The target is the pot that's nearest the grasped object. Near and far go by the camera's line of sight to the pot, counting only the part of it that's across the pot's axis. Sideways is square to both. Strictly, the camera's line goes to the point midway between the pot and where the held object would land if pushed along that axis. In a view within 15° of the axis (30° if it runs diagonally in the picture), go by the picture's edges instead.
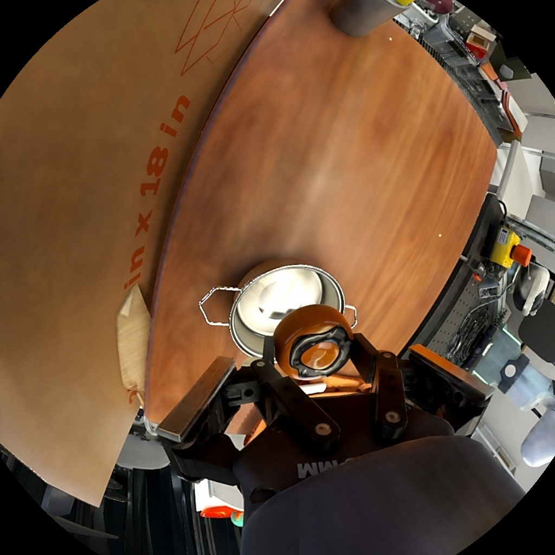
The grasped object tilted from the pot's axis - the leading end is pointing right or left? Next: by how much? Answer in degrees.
right, 1°
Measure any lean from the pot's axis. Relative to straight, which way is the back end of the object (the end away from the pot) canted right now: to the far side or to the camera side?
Camera side
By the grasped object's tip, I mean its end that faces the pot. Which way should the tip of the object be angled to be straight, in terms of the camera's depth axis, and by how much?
Toward the camera, 3°
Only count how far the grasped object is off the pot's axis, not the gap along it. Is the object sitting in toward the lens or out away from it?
out
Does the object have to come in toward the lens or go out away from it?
in
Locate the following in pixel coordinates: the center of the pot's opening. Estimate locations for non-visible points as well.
(290, 321)
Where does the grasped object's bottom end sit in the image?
(308, 334)
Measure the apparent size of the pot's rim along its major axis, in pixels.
117 px
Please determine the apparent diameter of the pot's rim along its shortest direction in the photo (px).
89 px
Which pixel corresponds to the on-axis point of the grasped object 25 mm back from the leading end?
(319, 356)
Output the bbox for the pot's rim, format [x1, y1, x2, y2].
[230, 266, 343, 361]
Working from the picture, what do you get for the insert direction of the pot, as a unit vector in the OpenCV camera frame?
[-0.22, -0.44, 0.87]
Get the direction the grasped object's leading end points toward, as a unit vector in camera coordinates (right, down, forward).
[-0.18, -0.40, 0.90]
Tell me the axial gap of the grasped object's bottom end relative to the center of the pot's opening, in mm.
15.7 mm
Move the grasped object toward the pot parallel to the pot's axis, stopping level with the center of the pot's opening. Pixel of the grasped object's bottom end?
(302, 322)
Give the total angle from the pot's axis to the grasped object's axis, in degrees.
3°
